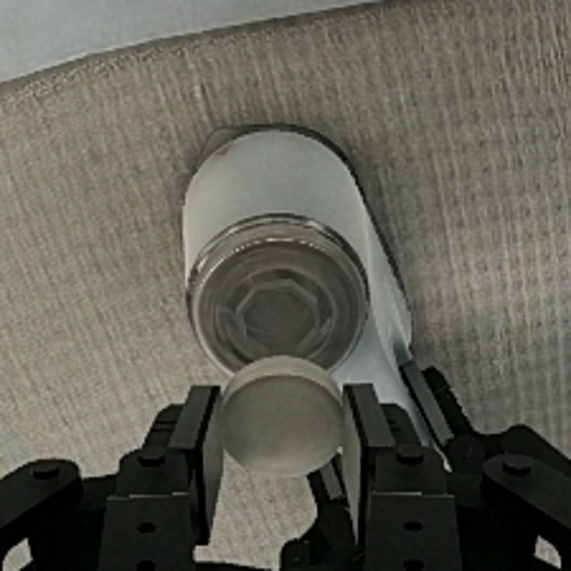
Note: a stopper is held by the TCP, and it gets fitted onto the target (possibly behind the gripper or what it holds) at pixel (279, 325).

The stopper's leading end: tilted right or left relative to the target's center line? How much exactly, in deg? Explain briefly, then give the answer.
Leading end at (282, 410)
10 mm back along its center line: (282, 433)
If it were straight, that would be at (283, 433)
The difference has a component of 0.6 px left
At about 4.31 px/mm, that's 0.6 / 4.31 = 0.1 mm
Its back end leans asin(0.1 / 10) = 1° that way, so its leading end points right
=> right, 1°

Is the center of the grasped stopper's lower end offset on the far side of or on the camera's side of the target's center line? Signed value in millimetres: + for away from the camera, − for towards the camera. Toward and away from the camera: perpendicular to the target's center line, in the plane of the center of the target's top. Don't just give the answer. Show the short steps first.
Leading end at (282, 410), target at (279, 325)
Gap along the axis ≈ 33.1 mm
Pushed straight on, it lands at (279, 347)
Its miss has a component of 21.5 px away from the camera
Scale that way ≈ 3.12 px/mm
Offset = 21.5 / 3.12 = 6.9 mm
=> 6.9
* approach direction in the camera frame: [-0.02, -0.41, 0.91]
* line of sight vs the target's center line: 26°
